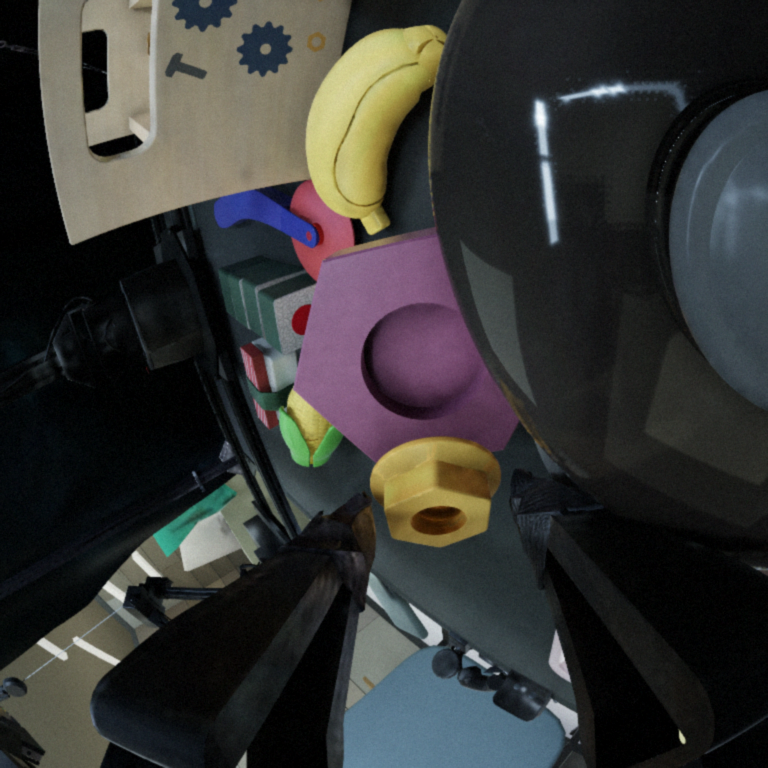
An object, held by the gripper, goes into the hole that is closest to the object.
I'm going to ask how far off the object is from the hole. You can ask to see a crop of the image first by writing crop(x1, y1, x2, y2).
crop(260, 160, 640, 540)
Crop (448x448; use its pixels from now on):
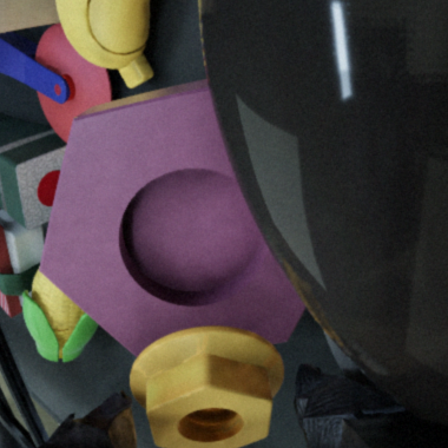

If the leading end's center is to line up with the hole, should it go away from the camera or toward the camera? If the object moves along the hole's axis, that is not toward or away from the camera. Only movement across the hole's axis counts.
toward

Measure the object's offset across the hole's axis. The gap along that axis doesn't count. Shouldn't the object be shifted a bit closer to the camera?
Yes

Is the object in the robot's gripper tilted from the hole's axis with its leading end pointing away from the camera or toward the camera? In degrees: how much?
11° toward

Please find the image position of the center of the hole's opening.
(193, 241)

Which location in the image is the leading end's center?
(207, 377)

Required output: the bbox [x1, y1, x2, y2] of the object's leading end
[130, 324, 282, 418]

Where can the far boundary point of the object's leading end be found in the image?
(209, 418)

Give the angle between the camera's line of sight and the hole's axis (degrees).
24

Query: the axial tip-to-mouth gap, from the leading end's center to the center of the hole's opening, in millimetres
23

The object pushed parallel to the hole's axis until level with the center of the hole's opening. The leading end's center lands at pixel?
(203, 322)

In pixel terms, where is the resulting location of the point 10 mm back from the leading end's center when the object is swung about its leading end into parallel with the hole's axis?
(209, 408)

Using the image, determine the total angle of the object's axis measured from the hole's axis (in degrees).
12
